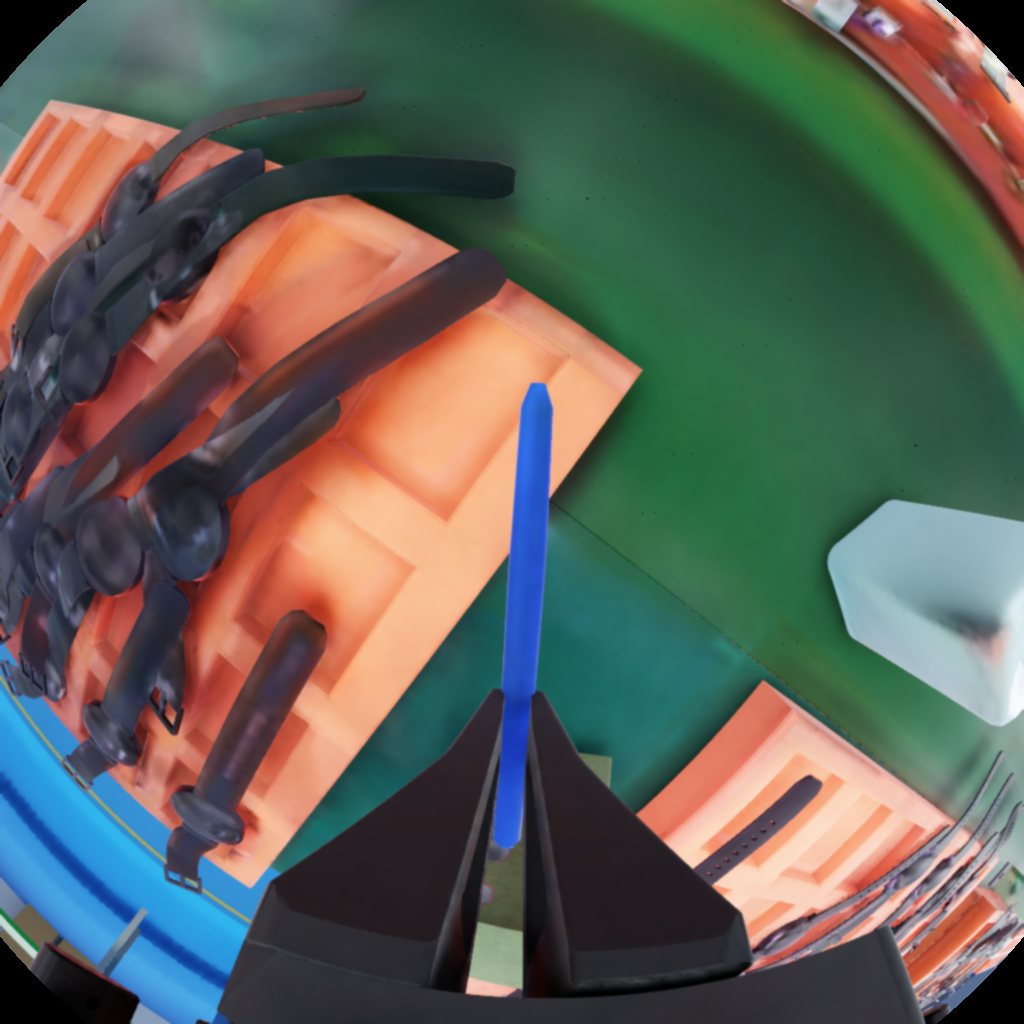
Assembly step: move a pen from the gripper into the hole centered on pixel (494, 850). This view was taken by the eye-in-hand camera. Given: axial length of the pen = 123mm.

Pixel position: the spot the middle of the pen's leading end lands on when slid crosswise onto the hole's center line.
x=496, y=820
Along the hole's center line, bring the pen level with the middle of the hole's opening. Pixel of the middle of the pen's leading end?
x=502, y=871
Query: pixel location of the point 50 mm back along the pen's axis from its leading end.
x=516, y=707
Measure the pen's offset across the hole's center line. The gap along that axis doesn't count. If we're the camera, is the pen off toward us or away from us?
toward us
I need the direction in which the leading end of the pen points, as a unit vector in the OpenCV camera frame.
[-0.06, 0.99, 0.15]
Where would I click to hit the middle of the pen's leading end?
x=506, y=842
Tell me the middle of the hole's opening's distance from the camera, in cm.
16.2 cm
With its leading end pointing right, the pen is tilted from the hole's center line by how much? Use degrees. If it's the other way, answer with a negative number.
1
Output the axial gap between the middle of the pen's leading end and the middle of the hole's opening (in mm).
15.2 mm
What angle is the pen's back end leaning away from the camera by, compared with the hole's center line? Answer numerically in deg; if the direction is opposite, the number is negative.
-2
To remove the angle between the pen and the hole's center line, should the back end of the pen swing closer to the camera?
no
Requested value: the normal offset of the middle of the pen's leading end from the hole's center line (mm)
9.8 mm
